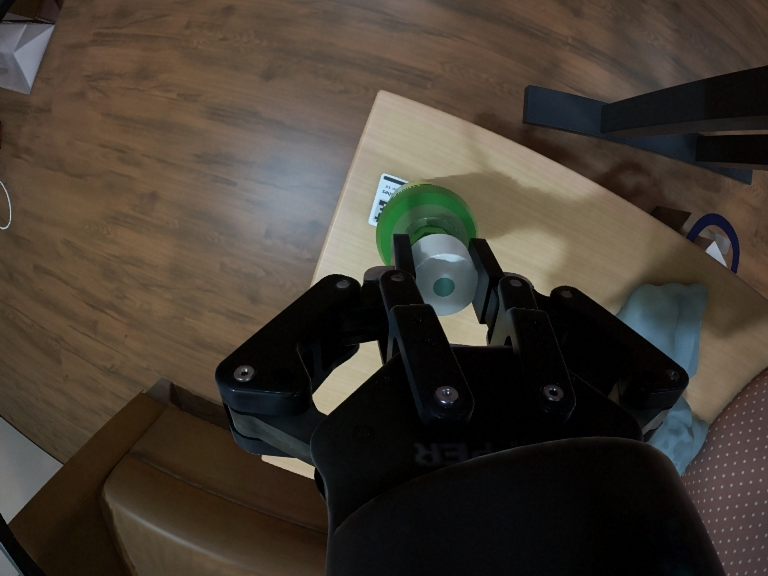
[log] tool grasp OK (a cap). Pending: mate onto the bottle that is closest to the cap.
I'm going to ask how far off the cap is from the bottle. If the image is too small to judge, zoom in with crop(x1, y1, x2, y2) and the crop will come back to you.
crop(380, 210, 490, 320)
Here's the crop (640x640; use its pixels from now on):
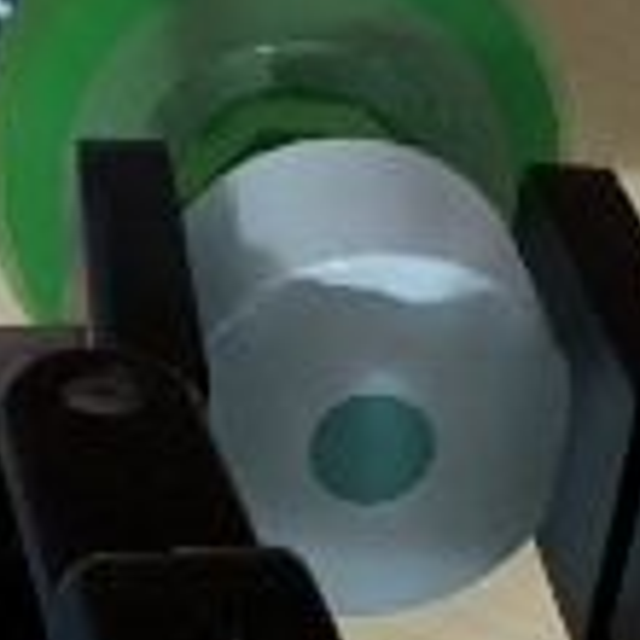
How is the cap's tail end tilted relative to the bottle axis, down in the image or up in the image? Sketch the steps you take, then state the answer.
Leading end at (332, 310)
20 mm back along its center line: (370, 445)
If it were straight, that would be at (355, 376)
The difference has a component of 71.1 px down in the image
At about 13.86 px/mm, that's 71.1 / 13.86 = 5.1 mm
Its tail end leans asin(5.1 / 20) = 15° that way, so its leading end points up in the image
So: down
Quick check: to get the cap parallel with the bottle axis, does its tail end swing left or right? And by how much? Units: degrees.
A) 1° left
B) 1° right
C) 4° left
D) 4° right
C
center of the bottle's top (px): (314, 267)
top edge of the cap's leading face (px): (346, 132)
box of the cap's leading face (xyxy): [139, 133, 521, 473]
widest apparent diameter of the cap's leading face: 383 px
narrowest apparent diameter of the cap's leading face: 334 px
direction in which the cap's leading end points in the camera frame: [-0.02, -0.53, 0.85]
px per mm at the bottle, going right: 11.9
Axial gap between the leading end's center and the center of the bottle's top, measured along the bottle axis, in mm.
Can't tell exactly from nearly end-on: probably 5 to 25 mm. A side view would help.
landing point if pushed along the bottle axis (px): (319, 272)
